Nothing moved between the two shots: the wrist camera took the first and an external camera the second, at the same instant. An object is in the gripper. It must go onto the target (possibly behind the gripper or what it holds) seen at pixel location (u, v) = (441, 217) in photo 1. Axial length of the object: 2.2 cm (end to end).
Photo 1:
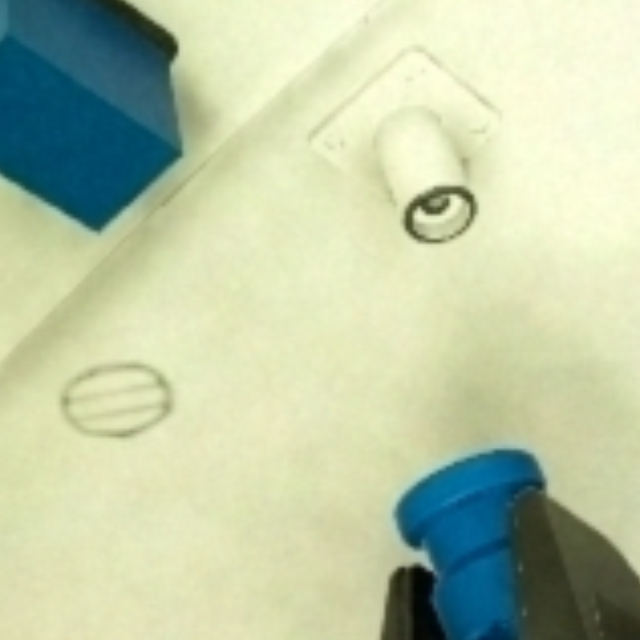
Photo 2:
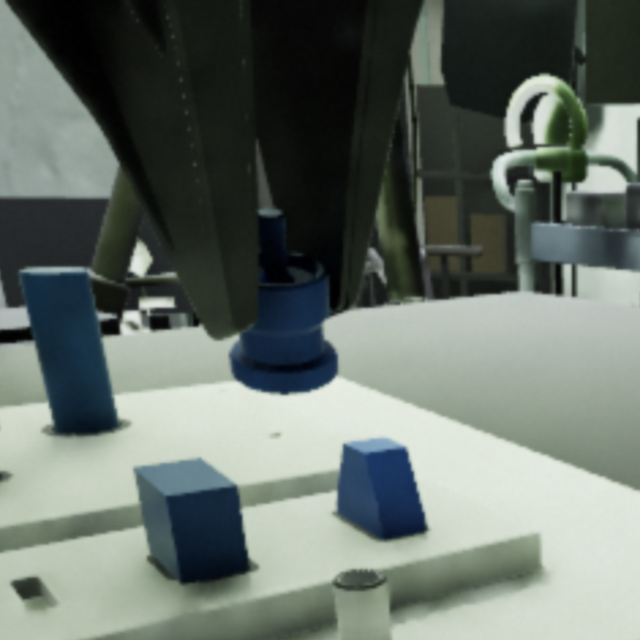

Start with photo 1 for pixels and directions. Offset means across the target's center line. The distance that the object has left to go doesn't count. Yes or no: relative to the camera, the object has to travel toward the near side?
Yes

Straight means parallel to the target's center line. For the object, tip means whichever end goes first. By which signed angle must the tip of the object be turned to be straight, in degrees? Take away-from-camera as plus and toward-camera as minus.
+15°

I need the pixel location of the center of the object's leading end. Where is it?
[463, 484]

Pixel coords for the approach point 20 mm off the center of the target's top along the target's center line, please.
[493, 349]

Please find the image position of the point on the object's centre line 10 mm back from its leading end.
[503, 579]

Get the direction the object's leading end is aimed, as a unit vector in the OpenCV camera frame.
[-0.37, -0.81, 0.45]

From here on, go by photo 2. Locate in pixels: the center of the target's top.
[359, 577]

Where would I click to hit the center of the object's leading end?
[285, 372]

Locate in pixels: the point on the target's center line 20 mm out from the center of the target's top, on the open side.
[347, 454]

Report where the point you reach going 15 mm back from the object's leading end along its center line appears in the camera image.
[275, 267]

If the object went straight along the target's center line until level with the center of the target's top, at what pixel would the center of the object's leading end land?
[311, 584]

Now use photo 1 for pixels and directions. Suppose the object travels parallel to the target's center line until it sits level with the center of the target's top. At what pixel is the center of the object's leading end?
[383, 250]

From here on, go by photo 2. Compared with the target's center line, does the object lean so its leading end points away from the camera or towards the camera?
Away

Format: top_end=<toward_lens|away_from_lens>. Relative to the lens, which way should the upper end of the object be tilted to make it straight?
top_end=away_from_lens
